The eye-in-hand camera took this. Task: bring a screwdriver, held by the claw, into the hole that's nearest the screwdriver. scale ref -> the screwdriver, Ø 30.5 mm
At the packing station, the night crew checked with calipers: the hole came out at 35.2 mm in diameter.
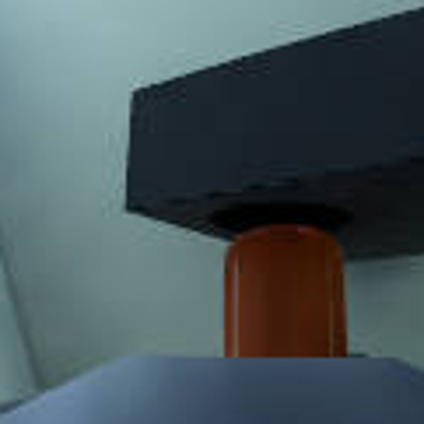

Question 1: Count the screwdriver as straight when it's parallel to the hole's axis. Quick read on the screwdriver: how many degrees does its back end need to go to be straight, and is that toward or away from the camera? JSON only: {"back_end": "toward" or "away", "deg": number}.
{"back_end": "away", "deg": 11}

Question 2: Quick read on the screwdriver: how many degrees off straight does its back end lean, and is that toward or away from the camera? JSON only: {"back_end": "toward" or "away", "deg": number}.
{"back_end": "toward", "deg": 11}

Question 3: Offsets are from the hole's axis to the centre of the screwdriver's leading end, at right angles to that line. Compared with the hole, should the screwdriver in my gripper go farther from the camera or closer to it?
It should go closer to the camera.
